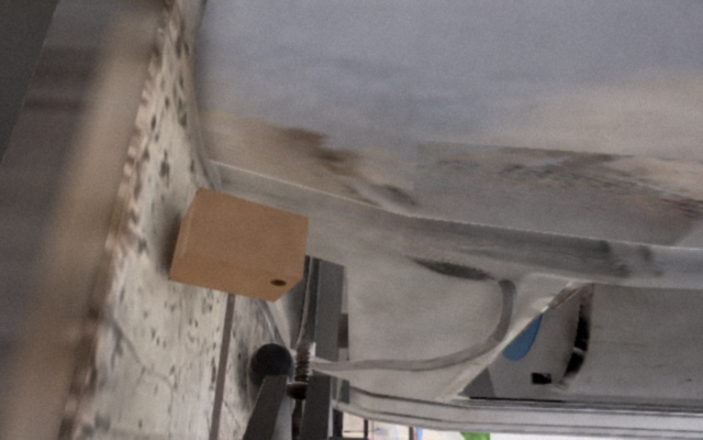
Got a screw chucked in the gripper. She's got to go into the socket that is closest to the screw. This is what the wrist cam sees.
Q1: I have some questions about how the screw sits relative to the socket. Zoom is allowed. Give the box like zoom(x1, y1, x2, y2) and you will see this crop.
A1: zoom(190, 240, 390, 440)
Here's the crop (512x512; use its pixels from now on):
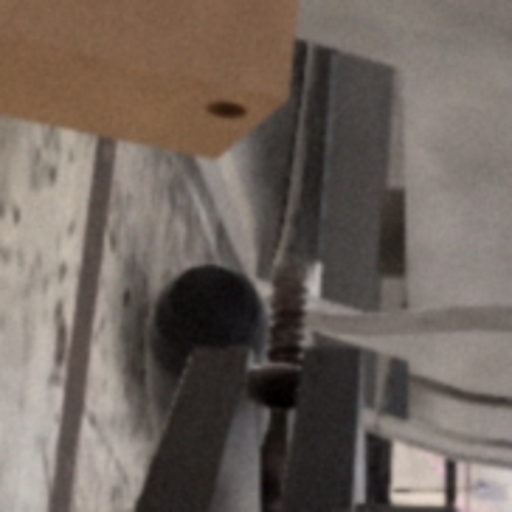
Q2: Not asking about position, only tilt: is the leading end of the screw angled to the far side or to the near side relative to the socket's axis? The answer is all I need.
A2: far side
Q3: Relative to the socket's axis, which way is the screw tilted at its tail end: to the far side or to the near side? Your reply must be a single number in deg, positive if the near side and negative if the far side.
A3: 8
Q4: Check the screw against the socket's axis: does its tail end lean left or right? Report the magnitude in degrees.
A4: 0 degrees
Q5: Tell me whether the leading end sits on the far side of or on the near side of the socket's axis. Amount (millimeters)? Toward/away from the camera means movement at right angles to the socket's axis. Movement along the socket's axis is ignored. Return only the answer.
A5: 1.9 mm to the near side
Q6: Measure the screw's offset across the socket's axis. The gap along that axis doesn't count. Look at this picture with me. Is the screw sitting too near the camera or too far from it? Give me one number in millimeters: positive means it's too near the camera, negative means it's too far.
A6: +1.9 mm
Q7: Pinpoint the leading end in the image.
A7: x=291, y=259
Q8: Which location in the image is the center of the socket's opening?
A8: x=226, y=110
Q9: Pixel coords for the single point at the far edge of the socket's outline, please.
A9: x=226, y=117
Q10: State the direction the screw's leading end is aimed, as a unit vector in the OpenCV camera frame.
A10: [0.02, -0.80, 0.60]
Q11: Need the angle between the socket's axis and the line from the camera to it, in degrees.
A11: 69
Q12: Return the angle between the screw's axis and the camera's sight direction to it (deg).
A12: 67
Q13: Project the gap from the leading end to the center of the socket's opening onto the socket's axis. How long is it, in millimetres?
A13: 18.8 mm
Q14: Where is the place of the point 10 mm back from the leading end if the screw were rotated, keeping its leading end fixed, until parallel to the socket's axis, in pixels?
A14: x=284, y=345
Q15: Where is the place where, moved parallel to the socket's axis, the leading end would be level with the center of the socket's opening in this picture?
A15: x=304, y=111
